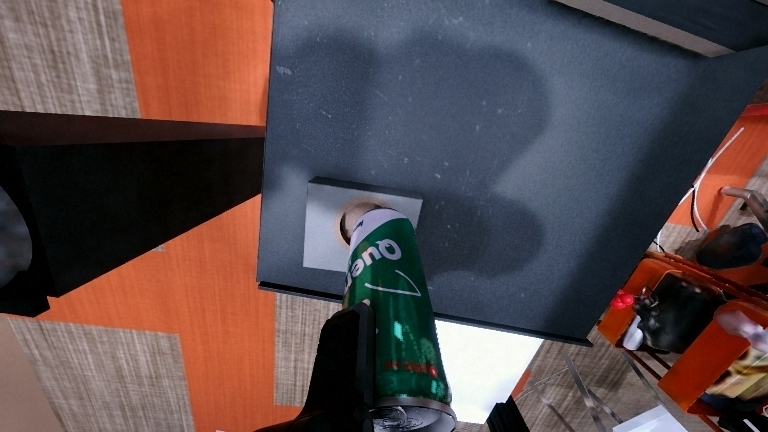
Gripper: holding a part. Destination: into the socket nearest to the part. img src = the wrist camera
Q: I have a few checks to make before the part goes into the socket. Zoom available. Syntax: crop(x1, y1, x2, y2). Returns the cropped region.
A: crop(220, 72, 580, 432)
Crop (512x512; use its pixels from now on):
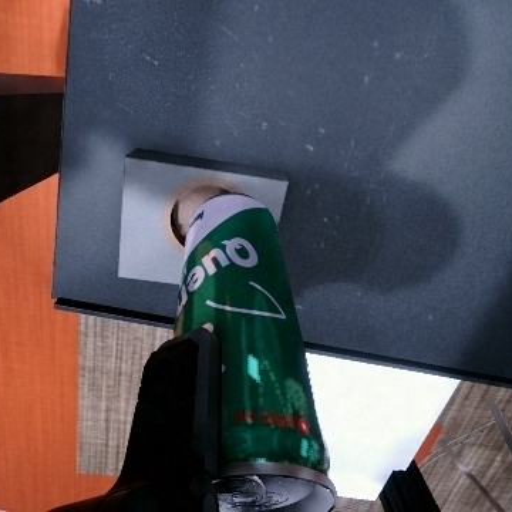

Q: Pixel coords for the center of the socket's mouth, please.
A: (208, 221)

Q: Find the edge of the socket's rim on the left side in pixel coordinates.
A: (170, 219)

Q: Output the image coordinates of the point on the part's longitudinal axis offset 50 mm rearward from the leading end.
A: (234, 286)

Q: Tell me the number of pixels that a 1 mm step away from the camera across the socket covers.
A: 1.2

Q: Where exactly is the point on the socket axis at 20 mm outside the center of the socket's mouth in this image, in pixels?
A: (206, 233)

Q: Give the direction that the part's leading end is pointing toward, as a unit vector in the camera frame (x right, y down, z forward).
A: [-0.03, -0.55, 0.83]

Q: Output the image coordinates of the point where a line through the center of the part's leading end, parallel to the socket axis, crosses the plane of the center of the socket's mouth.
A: (230, 202)

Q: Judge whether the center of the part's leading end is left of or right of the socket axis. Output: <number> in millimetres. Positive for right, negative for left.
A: 15.5

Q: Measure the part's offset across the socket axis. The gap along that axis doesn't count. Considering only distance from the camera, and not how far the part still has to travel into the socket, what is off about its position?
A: It is too close to the camera

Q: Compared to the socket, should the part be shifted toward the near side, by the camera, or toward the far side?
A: Toward the far side, 16.0 mm.

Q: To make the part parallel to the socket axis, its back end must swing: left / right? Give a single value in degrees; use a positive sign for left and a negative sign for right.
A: 1.5

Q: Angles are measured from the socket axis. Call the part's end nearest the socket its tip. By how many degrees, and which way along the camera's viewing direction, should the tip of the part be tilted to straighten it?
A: 13.6° away from the camera

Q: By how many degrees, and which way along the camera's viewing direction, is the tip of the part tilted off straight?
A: 13.6° toward the camera
